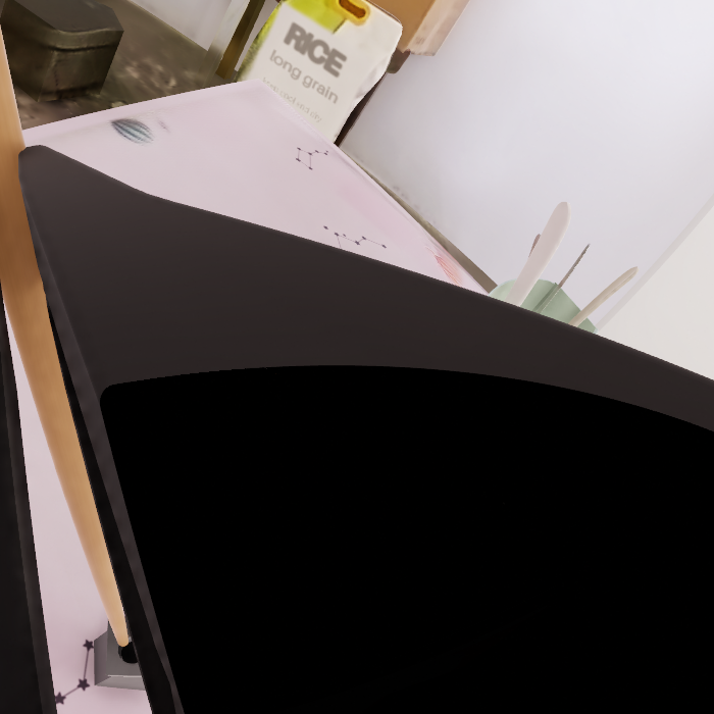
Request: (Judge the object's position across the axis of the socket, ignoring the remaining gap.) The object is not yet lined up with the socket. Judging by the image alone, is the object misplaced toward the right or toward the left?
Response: Toward the left
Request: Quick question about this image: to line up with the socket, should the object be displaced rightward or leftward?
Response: It should be displaced rightward.
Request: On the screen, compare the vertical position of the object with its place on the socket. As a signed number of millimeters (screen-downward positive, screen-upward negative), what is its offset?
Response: -3.0 mm
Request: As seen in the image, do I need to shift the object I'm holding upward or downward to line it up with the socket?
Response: downward
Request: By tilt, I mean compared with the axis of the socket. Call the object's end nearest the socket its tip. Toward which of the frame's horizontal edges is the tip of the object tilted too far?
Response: Toward the bottom edge
